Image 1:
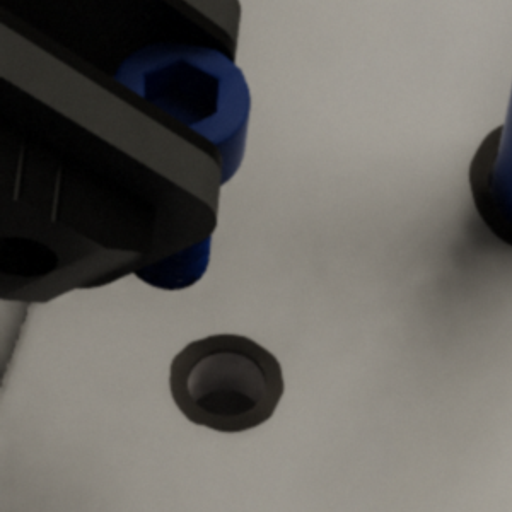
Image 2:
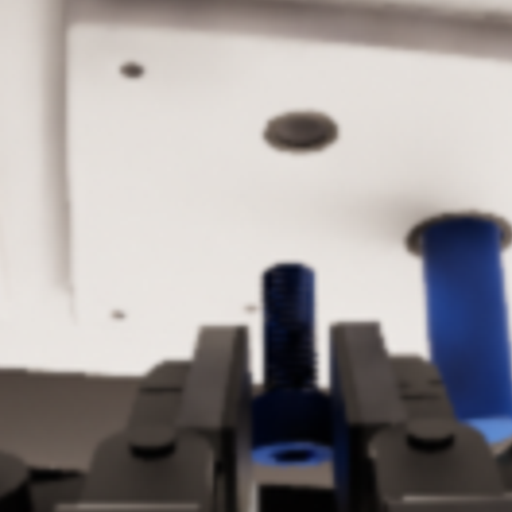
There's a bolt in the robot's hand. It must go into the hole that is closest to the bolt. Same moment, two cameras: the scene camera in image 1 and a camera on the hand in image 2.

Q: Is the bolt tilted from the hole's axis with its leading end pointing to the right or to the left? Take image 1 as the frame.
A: Left

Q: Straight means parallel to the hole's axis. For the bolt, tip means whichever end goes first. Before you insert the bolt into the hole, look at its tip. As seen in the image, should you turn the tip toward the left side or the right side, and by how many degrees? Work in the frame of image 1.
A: The right side, 3 degrees

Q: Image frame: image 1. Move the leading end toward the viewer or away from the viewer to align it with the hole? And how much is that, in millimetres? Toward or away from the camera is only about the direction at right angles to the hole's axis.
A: Away, 1.9 mm

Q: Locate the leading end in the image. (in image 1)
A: (168, 259)

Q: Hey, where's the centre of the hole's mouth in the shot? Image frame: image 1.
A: (226, 382)

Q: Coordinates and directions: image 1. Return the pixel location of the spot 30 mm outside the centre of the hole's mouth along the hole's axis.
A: (231, 241)

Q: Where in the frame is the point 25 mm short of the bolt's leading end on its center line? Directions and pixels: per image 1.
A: (179, 115)

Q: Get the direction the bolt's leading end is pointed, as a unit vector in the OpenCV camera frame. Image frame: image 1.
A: [-0.22, 0.48, 0.85]

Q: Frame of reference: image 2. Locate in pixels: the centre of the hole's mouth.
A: (301, 133)

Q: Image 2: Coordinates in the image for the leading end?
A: (287, 272)

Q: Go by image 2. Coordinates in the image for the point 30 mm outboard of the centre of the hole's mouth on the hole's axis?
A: (304, 293)

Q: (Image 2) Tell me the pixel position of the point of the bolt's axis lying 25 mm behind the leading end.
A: (292, 433)

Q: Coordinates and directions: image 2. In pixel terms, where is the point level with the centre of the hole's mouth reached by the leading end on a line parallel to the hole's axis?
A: (286, 112)

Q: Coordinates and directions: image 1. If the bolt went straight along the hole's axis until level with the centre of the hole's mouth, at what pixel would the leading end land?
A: (170, 396)
